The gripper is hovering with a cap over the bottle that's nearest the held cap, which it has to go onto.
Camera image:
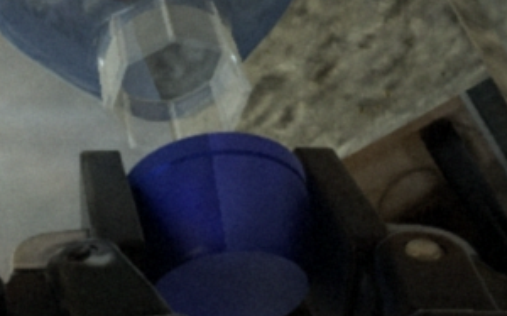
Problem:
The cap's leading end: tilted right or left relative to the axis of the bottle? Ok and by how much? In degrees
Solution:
right, 4°
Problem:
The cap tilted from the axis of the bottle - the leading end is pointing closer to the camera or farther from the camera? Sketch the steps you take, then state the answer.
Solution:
Leading end at [210, 187]
20 mm back along its center line: [227, 286]
If it were straight, that would be at [231, 267]
The difference has a component of 21.0 px farther from the camera
At about 4.52 px/mm, that's 21.0 / 4.52 = 4.6 mm
Its back end leans asin(4.6 / 20) = 13° that way, so its leading end points closer to the camera
So: closer
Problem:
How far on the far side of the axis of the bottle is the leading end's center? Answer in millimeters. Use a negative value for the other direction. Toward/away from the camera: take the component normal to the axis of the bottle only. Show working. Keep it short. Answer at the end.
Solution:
Leading end at [210, 187], bottle at [178, 99]
Gap along the axis ≈ 12.7 mm
Pushed straight on, it lands at [199, 144]
Its miss has a component of 48.5 px farther from the camera
Scale that way ≈ 4.51 px/mm
Offset = 48.5 / 4.51 = 10.8 mm
So: 10.8
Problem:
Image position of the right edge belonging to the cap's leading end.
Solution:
[303, 170]
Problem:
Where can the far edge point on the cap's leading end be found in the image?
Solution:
[224, 236]
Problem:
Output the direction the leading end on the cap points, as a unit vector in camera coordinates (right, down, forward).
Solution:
[-0.03, -0.78, 0.62]
